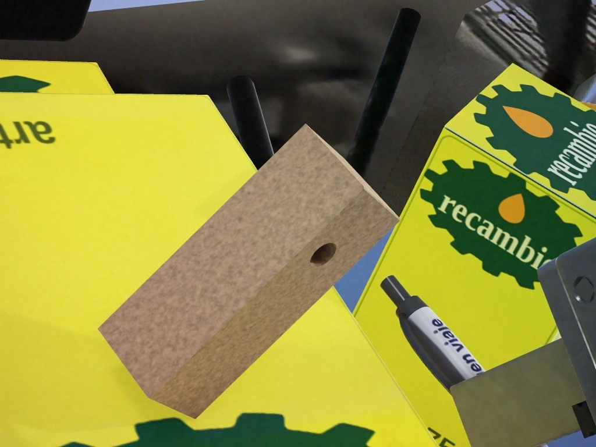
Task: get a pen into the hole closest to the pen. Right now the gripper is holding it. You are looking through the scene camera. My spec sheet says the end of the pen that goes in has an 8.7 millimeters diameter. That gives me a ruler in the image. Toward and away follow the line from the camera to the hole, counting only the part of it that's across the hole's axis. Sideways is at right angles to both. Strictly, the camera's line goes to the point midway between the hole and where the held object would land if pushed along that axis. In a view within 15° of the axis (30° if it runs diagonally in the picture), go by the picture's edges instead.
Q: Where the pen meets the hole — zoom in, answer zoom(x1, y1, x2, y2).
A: zoom(290, 200, 470, 380)
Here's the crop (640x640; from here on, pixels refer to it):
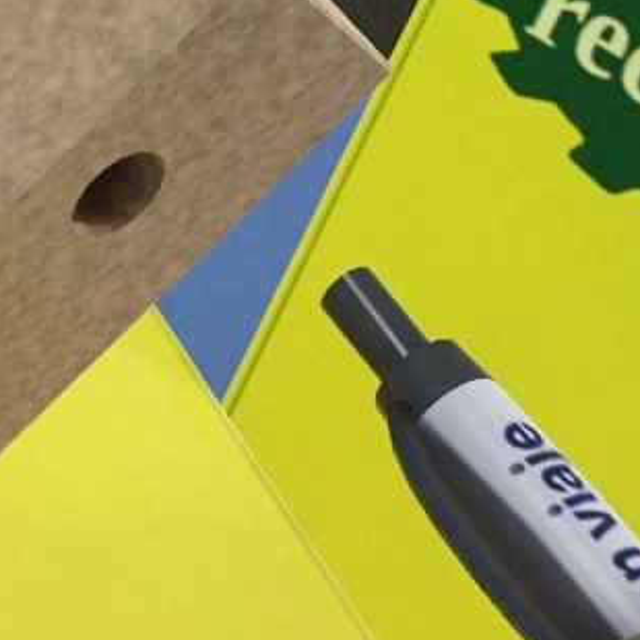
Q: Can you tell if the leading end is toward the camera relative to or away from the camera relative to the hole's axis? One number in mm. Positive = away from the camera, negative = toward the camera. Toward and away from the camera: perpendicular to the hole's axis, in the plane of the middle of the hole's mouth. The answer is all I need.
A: 6.0
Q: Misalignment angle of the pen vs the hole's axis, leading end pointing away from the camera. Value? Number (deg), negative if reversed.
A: -2
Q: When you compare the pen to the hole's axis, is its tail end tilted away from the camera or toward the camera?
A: away
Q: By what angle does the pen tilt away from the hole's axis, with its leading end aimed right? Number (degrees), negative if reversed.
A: 2
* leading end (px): (346, 289)
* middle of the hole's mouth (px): (118, 194)
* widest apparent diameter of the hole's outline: 112 px
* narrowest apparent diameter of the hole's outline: 57 px
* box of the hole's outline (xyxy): [71, 151, 165, 237]
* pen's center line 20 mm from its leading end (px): (488, 463)
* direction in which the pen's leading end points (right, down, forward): [-0.55, -0.68, 0.49]
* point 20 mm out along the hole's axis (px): (258, 355)
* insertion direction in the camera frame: [-0.56, -0.64, 0.53]
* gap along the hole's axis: 17.5 mm
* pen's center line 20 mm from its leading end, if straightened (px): (492, 453)
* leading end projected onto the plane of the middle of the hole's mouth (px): (222, 150)
